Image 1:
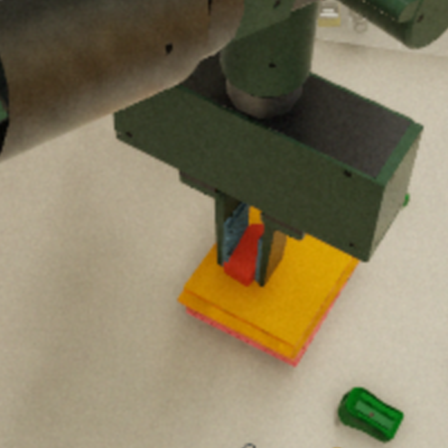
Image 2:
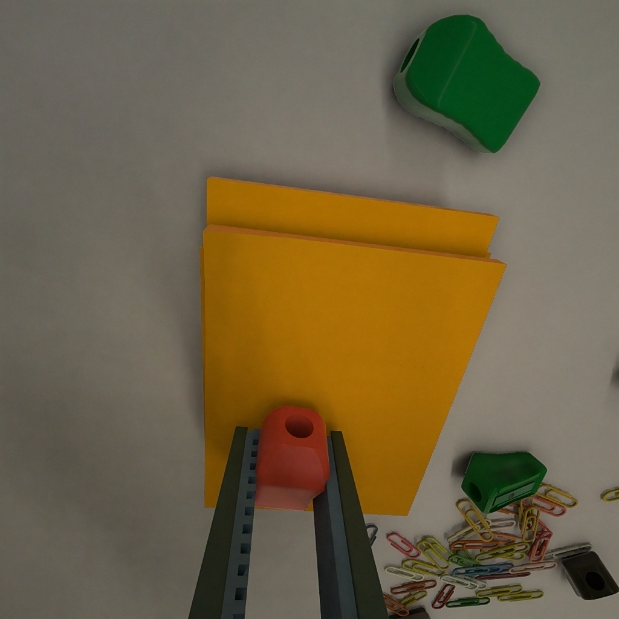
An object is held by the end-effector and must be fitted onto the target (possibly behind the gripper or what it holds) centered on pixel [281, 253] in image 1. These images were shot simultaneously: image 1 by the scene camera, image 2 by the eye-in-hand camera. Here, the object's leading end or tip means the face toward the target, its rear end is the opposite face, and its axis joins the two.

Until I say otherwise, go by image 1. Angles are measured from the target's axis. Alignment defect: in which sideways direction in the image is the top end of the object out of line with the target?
Left

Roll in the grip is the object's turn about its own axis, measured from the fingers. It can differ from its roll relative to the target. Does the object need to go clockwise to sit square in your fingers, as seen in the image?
No

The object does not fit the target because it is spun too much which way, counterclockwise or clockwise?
clockwise

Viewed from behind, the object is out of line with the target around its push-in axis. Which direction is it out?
Clockwise

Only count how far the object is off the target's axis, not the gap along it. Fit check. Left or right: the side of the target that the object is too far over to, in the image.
Left

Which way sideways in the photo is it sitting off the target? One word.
left

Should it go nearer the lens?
No

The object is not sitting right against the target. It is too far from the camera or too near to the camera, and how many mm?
Too near to the camera, by 7.4 mm.

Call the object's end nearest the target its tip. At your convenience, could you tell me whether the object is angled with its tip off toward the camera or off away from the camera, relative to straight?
Away

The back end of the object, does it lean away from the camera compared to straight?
No

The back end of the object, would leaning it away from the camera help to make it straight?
Yes
